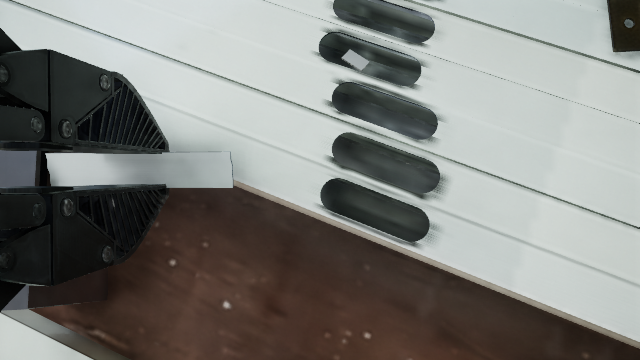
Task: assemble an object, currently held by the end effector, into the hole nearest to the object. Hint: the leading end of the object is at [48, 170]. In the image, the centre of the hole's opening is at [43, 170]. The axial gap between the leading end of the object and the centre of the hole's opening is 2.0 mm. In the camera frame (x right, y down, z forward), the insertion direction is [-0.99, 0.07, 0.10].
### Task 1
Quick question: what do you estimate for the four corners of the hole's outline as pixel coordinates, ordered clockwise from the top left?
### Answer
[41, 147], [48, 150], [46, 192], [39, 190]
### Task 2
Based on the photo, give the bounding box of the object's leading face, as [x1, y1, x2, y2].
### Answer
[44, 152, 52, 187]
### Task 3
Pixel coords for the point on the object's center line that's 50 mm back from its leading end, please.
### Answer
[168, 169]
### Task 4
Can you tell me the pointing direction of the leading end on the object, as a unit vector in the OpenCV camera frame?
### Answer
[-0.99, 0.00, 0.12]
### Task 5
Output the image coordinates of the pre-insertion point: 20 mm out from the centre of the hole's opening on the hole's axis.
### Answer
[91, 166]
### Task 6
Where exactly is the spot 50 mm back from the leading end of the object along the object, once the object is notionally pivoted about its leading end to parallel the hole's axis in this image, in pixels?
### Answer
[169, 160]
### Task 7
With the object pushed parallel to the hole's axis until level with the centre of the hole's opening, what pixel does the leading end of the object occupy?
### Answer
[44, 170]
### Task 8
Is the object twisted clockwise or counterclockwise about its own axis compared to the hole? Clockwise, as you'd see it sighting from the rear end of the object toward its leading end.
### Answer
Counterclockwise
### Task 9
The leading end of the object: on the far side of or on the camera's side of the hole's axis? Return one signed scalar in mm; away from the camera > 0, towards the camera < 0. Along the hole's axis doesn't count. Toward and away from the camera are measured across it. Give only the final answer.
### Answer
0
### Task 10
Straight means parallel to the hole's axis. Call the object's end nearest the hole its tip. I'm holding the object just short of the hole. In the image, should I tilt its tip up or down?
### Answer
Down
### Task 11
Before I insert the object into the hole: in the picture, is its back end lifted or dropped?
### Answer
Dropped
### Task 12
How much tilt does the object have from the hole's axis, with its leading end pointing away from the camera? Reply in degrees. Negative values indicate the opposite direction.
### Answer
1.8
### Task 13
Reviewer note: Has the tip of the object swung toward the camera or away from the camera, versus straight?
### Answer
The tip has swung 1.8° away from the camera.
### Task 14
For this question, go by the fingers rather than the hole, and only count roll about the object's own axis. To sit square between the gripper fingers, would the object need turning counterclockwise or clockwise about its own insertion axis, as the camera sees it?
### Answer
Clockwise
